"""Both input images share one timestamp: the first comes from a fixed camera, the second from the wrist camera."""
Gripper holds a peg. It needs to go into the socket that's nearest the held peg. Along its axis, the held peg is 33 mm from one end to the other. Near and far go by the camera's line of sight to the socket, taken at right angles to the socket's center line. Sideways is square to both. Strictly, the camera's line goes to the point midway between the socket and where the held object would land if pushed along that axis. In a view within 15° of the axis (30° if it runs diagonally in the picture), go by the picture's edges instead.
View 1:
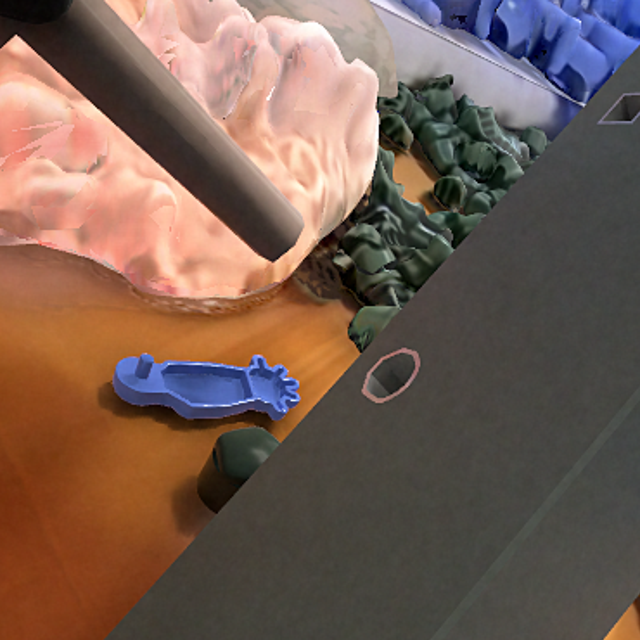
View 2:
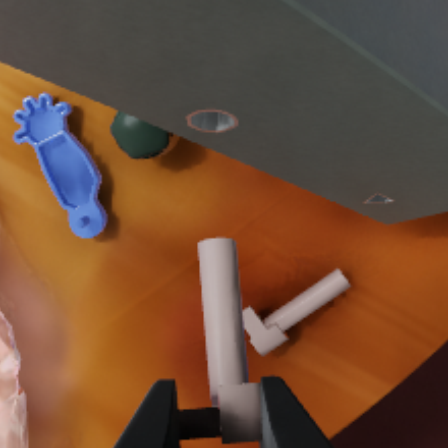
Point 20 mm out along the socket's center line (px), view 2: (206, 228)
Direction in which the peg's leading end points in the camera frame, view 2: [-0.08, -0.95, 0.32]
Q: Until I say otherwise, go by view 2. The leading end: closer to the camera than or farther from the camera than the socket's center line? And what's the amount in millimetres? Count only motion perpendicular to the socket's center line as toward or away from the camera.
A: Closer, 2.4 mm
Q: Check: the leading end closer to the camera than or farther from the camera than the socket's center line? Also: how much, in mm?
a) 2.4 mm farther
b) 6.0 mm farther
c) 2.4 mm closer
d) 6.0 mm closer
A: c
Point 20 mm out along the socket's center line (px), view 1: (289, 259)
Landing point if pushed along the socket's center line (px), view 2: (223, 116)
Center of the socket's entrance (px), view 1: (390, 374)
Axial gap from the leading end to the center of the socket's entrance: 23.1 mm
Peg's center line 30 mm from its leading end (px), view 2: (232, 426)
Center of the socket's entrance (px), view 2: (211, 121)
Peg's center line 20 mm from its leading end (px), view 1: (88, 46)
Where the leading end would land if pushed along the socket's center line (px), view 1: (403, 380)
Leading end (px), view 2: (216, 242)
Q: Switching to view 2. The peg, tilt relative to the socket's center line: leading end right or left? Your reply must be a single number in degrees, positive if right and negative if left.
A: -7
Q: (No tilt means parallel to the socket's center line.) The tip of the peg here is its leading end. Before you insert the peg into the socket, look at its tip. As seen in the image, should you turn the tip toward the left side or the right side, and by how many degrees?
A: The right side, 7 degrees
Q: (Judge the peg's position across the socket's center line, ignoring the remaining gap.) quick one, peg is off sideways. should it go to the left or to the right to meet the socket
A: to the left
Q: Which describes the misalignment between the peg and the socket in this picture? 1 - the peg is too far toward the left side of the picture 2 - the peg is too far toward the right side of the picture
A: 2
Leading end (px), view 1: (281, 238)
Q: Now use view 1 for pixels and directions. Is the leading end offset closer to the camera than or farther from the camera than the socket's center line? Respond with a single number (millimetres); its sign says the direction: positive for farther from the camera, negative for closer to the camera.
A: -2.9
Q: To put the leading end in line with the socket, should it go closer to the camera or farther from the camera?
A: Farther
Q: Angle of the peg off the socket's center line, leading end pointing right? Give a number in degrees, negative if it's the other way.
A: 5
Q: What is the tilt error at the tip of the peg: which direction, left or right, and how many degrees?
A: Right, 5°
